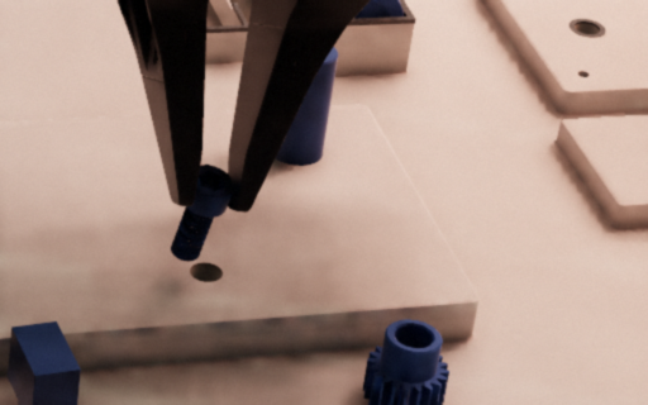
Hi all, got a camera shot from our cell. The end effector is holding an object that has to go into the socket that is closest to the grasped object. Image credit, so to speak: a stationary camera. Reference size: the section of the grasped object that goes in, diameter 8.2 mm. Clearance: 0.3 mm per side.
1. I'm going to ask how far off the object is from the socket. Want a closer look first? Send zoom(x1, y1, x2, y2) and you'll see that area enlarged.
zoom(100, 150, 300, 350)
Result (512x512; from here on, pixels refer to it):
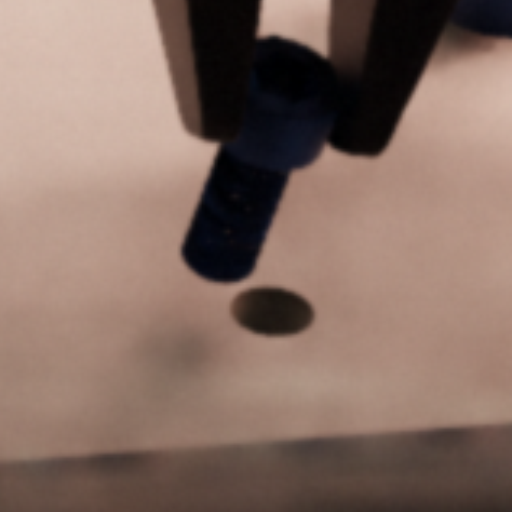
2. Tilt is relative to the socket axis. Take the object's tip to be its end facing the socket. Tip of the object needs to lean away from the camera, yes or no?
No
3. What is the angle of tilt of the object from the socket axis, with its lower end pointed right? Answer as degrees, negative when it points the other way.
-11
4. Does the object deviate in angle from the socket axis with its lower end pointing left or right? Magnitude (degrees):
Left, 11°
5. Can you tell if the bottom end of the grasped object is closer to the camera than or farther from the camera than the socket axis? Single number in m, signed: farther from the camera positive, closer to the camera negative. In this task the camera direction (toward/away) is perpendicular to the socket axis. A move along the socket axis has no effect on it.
-0.0006
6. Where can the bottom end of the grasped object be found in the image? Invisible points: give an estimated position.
(216, 259)
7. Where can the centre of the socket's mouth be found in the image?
(271, 310)
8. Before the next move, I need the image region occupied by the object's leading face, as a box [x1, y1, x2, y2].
[180, 232, 253, 287]
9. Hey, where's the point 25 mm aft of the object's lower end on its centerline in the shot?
(281, 96)
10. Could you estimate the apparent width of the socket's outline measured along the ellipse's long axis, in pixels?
83 px
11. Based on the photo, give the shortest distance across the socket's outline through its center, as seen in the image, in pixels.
48 px
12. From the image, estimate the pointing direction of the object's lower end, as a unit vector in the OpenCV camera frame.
[-0.31, 0.70, 0.64]
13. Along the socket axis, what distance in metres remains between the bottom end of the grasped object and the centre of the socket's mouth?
0.0062 m
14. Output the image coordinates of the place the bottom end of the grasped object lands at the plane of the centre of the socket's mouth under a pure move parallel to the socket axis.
(211, 306)
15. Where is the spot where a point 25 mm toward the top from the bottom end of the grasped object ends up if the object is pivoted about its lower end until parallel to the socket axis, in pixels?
(240, 67)
